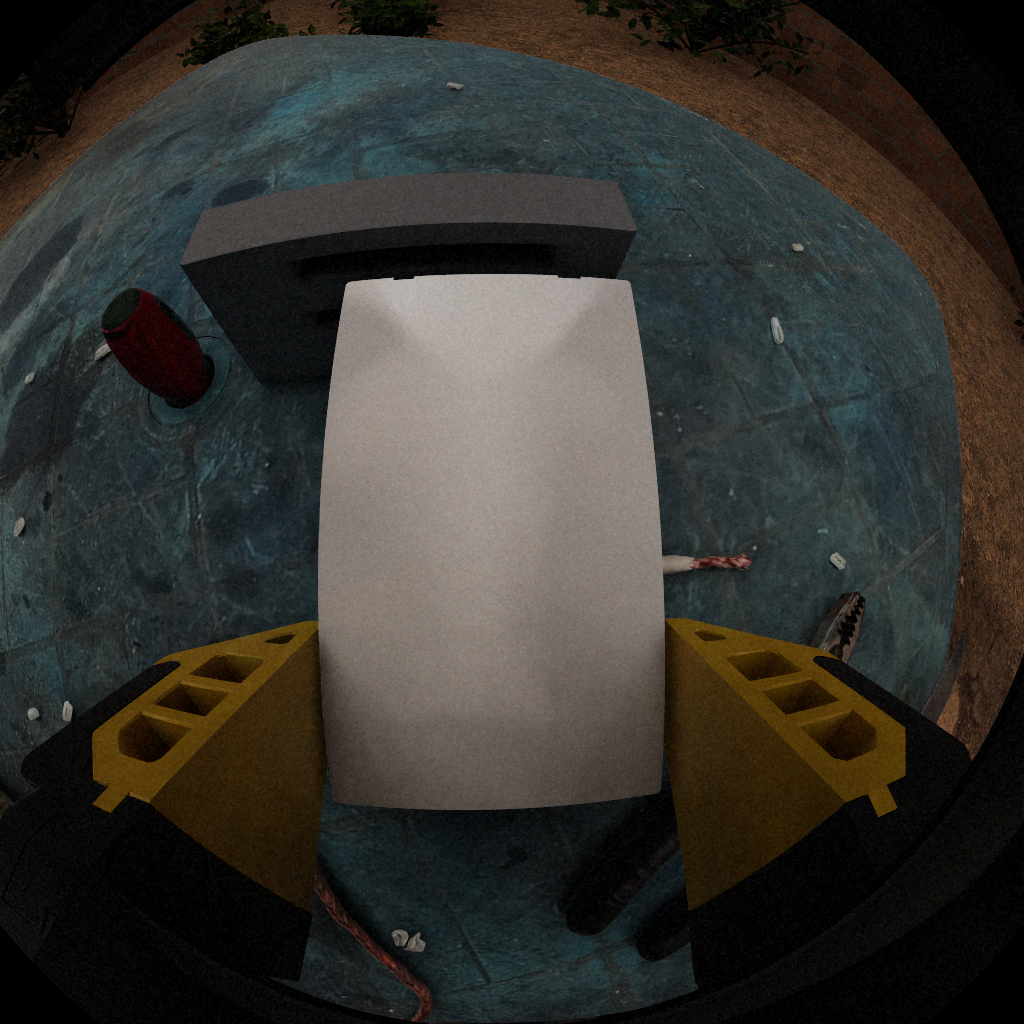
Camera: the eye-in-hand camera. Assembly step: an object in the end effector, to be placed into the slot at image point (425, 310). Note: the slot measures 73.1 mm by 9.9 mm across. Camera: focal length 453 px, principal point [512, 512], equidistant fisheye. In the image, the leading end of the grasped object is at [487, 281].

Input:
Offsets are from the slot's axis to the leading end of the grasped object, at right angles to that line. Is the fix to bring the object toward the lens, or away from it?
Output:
Away from the lens, 25.2 mm.
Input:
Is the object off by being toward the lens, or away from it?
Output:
Toward the lens, 25.2 mm.
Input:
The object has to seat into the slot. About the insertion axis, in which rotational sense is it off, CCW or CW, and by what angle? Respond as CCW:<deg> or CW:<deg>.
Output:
CCW:5
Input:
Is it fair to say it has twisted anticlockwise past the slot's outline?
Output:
Yes
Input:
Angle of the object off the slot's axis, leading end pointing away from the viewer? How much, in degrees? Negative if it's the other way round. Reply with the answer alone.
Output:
-4
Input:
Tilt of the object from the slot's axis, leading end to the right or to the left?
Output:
right
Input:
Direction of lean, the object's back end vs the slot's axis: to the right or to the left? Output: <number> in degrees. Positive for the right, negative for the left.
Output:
-4
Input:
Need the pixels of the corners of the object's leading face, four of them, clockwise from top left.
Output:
[345, 281], [629, 277], [622, 294], [353, 298]
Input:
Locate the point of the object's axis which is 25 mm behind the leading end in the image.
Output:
[487, 365]
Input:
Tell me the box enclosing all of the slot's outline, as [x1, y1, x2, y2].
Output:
[309, 297, 543, 328]
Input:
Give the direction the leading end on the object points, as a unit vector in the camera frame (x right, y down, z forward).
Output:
[-0.03, -0.99, 0.17]
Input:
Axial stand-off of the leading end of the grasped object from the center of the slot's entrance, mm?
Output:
12.7 mm
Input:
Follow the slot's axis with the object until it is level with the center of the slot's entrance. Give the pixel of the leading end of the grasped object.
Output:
[483, 248]
